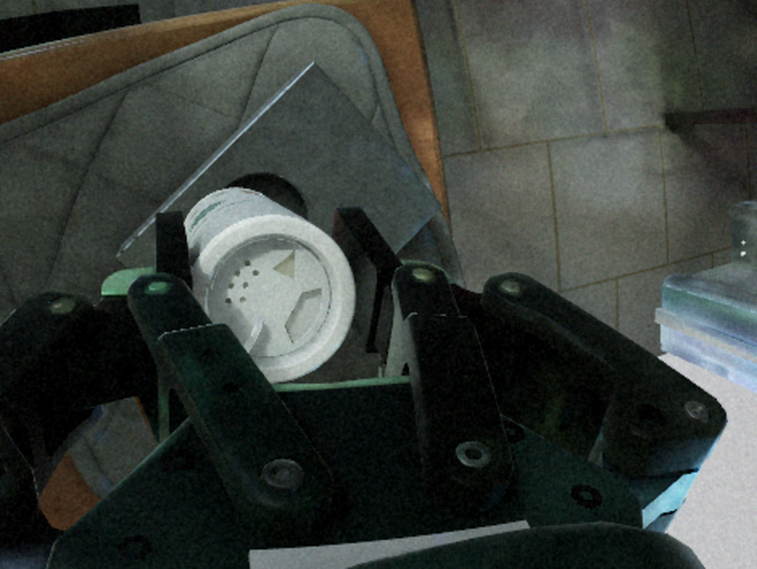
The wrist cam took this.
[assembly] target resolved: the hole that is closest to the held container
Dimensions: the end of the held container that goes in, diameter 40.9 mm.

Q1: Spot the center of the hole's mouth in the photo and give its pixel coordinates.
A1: (261, 227)
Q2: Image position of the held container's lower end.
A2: (235, 243)
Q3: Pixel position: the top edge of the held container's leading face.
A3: (236, 187)
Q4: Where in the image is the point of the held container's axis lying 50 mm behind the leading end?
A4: (252, 272)
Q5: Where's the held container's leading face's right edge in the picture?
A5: (290, 243)
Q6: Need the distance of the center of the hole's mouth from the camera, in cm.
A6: 27.3 cm
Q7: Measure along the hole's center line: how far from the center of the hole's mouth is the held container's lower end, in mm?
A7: Hard to tell when looking along the axis: probably 10 to 39 mm. A side view would settle it.
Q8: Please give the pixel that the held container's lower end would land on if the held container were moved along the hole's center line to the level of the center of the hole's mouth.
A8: (228, 232)
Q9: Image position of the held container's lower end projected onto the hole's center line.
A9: (272, 237)
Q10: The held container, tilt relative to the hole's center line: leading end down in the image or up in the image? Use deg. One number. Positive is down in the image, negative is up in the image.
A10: -1
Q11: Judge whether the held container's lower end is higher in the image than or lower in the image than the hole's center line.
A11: Lower
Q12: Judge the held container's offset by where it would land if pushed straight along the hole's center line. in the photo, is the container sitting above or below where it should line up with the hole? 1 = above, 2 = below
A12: 2
